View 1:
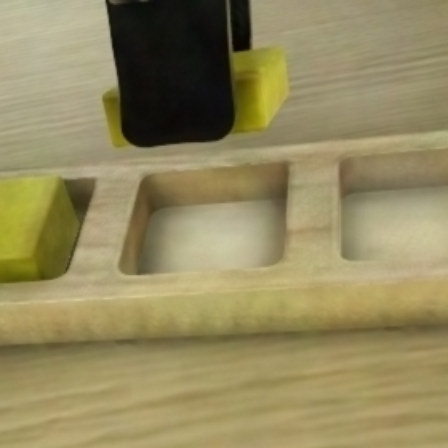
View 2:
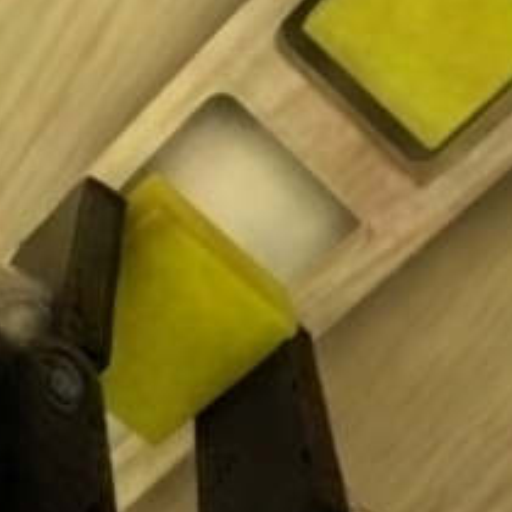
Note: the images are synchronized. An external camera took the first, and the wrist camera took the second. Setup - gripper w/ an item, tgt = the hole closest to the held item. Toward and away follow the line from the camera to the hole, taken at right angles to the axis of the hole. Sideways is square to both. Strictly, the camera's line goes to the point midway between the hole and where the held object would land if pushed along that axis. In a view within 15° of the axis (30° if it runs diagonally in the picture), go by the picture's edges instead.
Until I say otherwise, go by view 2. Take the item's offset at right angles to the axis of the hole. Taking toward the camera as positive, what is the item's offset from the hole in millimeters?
-4 mm

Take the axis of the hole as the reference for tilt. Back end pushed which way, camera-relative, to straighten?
Toward the camera.

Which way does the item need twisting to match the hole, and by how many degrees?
Counterclockwise, 4°

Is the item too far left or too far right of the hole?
left

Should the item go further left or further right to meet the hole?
right

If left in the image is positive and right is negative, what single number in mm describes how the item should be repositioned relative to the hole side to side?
-6 mm

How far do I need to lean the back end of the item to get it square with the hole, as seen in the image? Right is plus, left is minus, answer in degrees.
-19°

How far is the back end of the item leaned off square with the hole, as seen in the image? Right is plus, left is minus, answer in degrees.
19°
